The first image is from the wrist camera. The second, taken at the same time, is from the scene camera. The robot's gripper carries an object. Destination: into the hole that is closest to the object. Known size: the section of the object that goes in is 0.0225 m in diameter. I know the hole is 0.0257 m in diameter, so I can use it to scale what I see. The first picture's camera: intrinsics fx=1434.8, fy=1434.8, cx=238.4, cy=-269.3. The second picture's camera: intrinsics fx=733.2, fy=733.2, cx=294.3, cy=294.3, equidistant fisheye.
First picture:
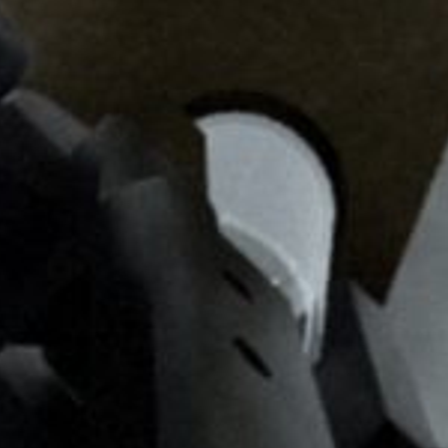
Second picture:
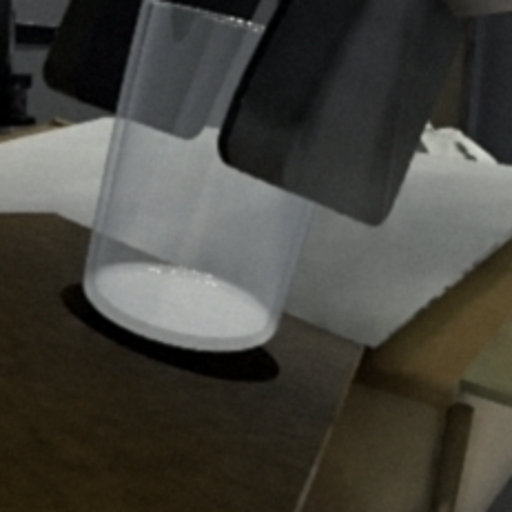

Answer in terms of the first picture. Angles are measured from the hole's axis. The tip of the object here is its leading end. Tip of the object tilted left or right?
Right

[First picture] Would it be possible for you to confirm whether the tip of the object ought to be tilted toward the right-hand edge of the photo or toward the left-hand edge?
It ought to be tilted toward the left-hand edge.

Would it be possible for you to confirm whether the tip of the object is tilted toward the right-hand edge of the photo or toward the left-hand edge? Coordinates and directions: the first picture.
It is tilted toward the right-hand edge.

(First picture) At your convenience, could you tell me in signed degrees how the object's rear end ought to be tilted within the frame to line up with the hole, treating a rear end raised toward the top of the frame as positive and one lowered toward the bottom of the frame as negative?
+7°
